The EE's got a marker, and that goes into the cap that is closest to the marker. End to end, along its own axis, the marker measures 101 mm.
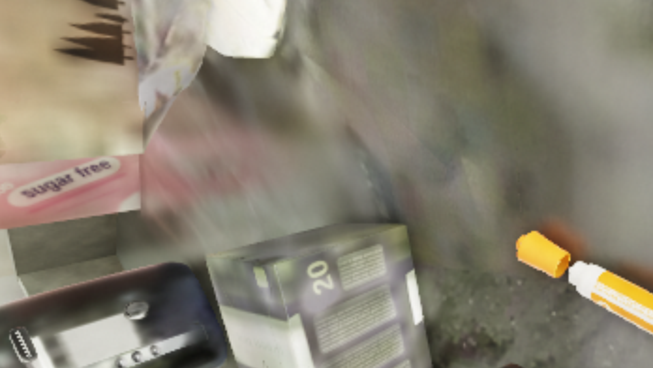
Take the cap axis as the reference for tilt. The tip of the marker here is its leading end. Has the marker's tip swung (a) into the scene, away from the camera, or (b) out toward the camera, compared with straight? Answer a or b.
a
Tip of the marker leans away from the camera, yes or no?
Yes
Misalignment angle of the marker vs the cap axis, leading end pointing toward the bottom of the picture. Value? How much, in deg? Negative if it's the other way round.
+1
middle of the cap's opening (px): [562, 265]
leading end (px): [569, 268]
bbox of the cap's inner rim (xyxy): [554, 254, 569, 276]
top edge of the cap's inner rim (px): [568, 254]
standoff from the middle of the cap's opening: 4.2 mm
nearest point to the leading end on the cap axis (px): [568, 269]
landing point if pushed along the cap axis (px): [562, 265]
